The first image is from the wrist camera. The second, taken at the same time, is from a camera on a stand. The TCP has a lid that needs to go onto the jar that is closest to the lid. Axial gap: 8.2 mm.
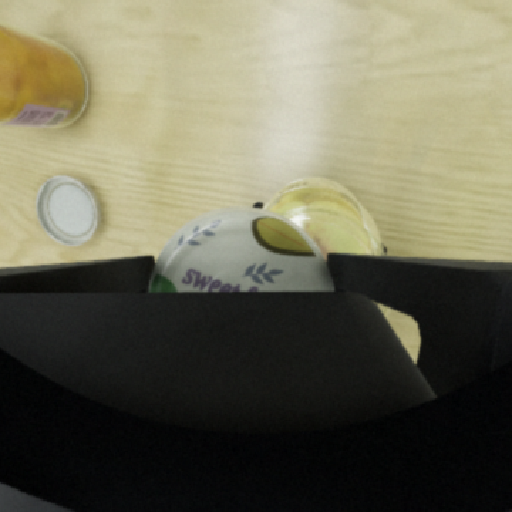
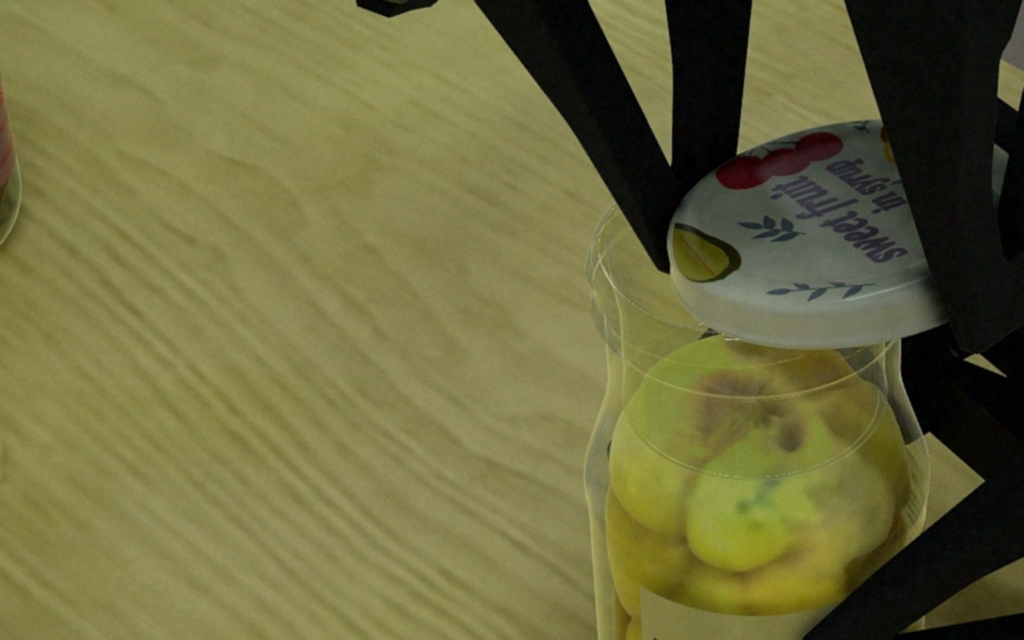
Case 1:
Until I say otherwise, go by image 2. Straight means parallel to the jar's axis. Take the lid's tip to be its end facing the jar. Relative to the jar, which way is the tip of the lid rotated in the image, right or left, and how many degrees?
Right, 8 degrees

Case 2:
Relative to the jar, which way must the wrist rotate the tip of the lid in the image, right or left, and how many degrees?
Left, 8 degrees

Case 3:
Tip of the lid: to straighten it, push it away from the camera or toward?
Away

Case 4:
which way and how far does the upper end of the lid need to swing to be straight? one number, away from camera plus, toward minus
-6°

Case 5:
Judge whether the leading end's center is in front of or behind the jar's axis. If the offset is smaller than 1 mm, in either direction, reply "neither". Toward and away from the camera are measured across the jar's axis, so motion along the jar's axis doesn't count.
in front

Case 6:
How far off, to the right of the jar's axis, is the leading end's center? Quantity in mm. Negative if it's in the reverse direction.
16.7

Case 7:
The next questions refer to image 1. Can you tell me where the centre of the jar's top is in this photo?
(307, 293)

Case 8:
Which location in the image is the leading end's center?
(239, 294)

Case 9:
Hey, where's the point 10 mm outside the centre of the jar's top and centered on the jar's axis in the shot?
(307, 305)

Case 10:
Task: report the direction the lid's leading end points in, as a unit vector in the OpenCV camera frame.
[0.09, -0.28, 0.96]

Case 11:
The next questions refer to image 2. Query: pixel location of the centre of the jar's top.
(750, 240)

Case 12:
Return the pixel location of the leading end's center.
(852, 250)

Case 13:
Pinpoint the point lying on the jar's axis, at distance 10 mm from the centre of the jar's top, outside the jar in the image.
(749, 191)

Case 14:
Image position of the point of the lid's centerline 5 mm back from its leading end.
(847, 223)

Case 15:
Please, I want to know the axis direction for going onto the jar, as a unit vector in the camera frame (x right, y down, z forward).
[0.07, 0.79, 0.61]

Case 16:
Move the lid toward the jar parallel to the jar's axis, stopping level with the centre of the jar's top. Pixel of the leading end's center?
(852, 290)

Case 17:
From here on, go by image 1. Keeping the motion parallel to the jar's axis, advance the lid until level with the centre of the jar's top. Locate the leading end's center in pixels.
(244, 285)
